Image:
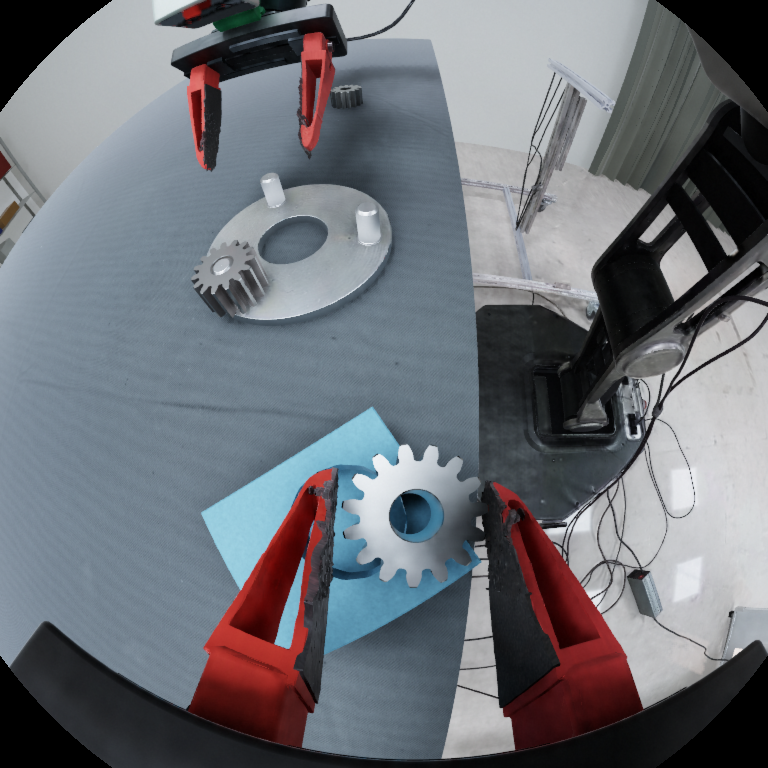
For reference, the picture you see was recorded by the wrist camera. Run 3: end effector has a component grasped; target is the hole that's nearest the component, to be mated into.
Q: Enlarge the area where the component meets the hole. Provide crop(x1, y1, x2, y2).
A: crop(250, 350, 650, 750)
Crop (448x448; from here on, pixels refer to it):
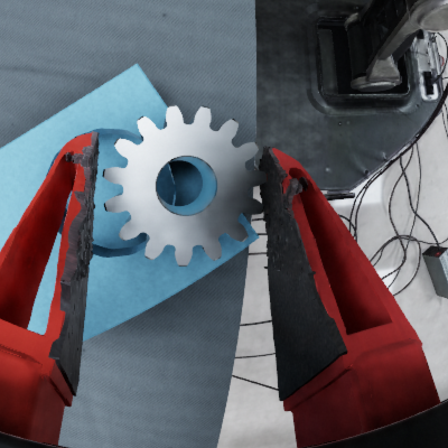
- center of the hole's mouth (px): (108, 193)
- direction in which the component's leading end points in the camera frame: [0.01, 0.37, 0.93]
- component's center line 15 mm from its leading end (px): (183, 184)
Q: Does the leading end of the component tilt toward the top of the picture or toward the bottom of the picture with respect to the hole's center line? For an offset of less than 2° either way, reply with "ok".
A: ok
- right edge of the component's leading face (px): (244, 180)
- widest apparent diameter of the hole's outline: 132 px
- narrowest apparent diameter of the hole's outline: 127 px
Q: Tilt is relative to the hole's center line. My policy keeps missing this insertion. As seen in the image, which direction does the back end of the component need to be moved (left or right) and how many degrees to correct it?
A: Left, 2 degrees
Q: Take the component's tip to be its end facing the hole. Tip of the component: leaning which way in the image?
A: Left
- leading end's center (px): (179, 183)
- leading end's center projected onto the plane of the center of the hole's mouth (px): (178, 183)
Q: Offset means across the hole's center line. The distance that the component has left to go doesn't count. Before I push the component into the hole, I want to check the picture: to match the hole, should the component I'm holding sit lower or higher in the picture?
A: lower
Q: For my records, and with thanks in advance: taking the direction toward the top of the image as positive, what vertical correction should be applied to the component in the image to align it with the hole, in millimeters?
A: -4 mm
